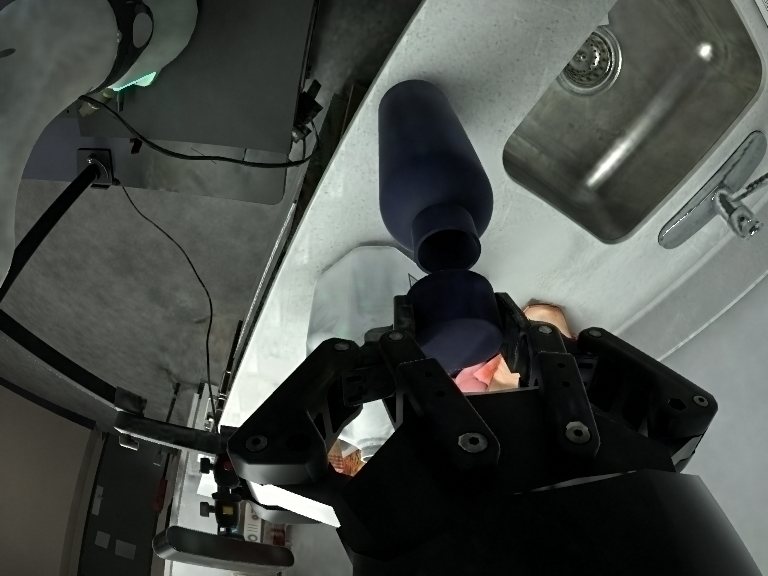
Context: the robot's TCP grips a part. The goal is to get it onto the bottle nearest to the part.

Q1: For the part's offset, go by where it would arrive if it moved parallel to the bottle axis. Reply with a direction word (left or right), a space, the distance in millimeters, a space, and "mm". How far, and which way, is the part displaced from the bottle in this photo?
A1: left 3.6 mm
